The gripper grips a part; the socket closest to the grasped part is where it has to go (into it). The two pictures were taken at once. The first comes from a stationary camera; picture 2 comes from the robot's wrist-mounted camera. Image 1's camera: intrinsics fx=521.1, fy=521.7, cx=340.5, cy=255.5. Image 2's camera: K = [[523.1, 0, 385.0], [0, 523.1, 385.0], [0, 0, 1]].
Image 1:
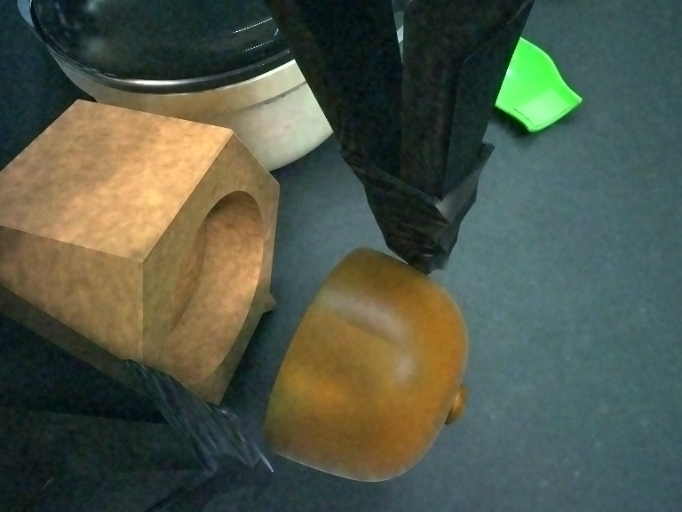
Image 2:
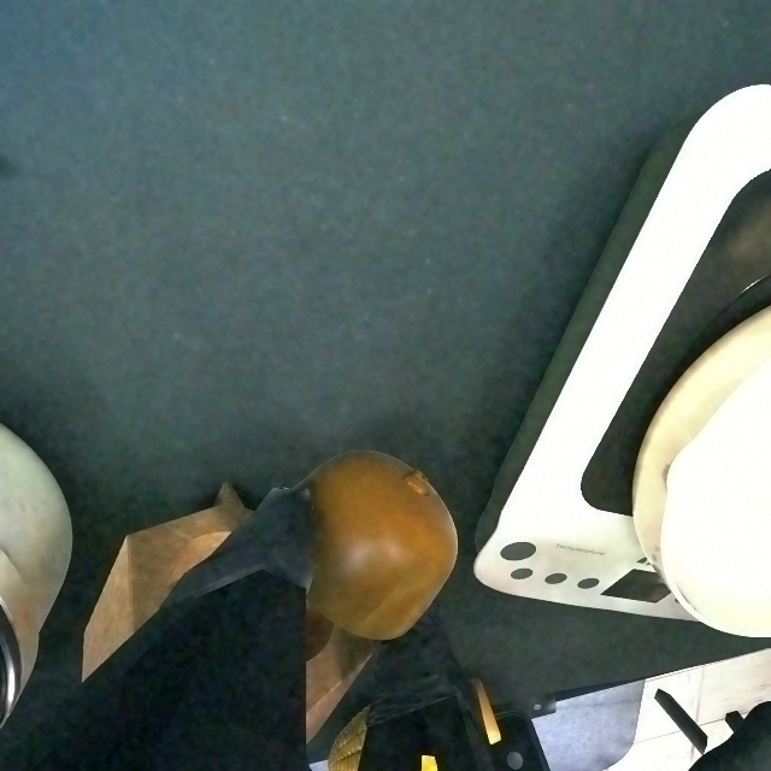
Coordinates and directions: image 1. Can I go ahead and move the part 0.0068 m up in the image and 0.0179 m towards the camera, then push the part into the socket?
No. That move goes the wrong way. Swing the part's back end 10° up in the image and 6° away from the camera, pivoting on its leading end. Move the part 0.0068 m up in the image and 0.0179 m away from the camera. Then push it straight in.
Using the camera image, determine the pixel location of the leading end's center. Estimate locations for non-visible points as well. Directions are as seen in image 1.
(321, 344)
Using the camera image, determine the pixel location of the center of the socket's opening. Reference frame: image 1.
(223, 287)
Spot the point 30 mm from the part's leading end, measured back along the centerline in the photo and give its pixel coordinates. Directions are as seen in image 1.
(456, 410)
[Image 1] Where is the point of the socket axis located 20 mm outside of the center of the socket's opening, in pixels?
(296, 306)
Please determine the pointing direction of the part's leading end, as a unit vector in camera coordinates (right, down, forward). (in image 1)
[-0.88, -0.37, 0.31]
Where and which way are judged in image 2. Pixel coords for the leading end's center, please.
(344, 561)
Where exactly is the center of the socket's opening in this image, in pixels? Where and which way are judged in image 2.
(255, 592)
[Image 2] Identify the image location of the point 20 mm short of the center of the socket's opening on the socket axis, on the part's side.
(284, 542)
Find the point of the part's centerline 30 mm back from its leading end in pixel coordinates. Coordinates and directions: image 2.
(421, 483)
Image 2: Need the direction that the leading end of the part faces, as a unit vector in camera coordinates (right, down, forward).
[-0.64, 0.72, 0.27]
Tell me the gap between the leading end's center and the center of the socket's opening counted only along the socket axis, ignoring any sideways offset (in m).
0.0320 m
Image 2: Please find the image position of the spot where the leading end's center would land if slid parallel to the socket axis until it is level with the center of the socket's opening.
(292, 645)
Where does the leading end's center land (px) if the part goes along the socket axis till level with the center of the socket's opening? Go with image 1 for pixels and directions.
(184, 307)
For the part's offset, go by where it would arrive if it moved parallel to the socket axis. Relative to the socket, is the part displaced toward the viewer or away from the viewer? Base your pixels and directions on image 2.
Toward the viewer
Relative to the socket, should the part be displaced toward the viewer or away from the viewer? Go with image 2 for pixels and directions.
Away from the viewer
